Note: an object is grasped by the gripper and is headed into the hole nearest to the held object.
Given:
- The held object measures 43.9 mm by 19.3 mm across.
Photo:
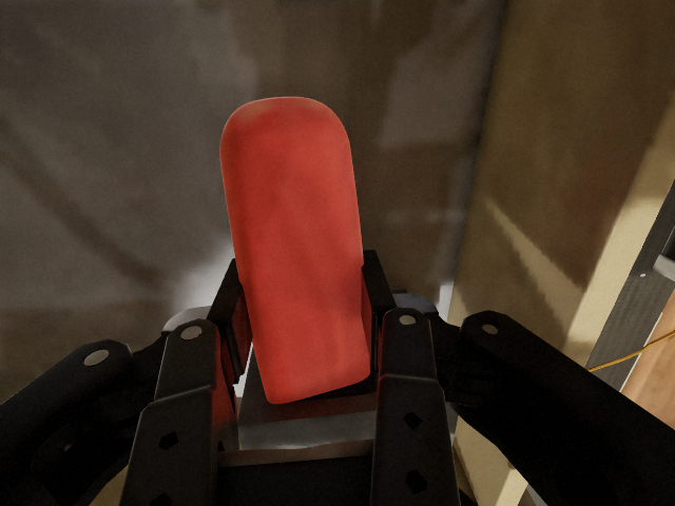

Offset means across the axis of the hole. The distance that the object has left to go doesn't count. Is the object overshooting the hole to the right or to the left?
left
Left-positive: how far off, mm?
4.4 mm
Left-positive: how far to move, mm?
-4.4 mm
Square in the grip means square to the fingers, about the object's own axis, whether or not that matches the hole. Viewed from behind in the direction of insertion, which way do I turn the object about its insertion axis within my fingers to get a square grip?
Clockwise
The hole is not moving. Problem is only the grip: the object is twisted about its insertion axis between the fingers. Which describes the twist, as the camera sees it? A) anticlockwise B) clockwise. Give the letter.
A
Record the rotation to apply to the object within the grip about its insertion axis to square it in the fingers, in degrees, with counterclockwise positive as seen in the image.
-12°
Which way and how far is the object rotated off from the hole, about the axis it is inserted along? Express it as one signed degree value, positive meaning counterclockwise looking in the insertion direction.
+11°
